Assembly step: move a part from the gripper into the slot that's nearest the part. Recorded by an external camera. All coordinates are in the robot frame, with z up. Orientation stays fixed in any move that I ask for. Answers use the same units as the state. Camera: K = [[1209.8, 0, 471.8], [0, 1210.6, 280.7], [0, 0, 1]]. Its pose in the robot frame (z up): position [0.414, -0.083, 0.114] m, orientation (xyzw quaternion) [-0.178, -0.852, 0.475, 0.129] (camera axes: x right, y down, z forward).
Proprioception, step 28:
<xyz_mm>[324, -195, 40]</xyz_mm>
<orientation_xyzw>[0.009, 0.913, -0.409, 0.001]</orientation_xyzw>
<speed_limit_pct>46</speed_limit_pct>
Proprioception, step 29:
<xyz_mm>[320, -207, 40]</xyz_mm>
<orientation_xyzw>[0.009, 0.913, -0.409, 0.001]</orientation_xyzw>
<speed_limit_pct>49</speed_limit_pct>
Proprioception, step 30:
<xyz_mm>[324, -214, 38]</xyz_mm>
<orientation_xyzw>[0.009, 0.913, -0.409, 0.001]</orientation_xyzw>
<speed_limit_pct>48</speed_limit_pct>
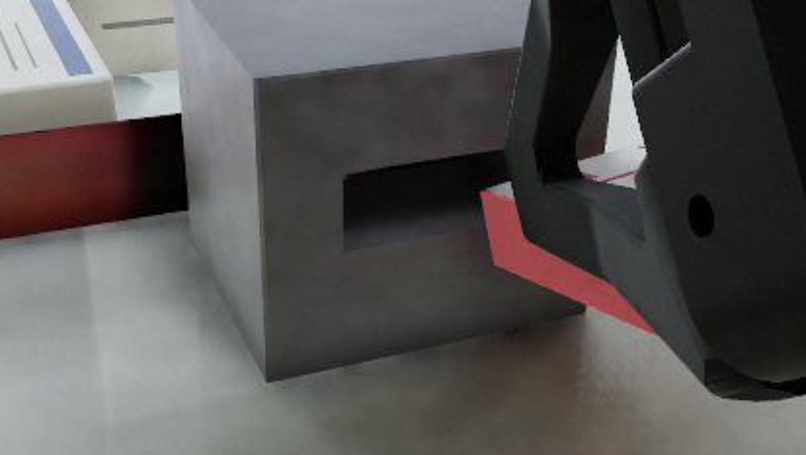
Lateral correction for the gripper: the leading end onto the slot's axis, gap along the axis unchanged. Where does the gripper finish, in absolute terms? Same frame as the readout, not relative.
[345, -214, 40]
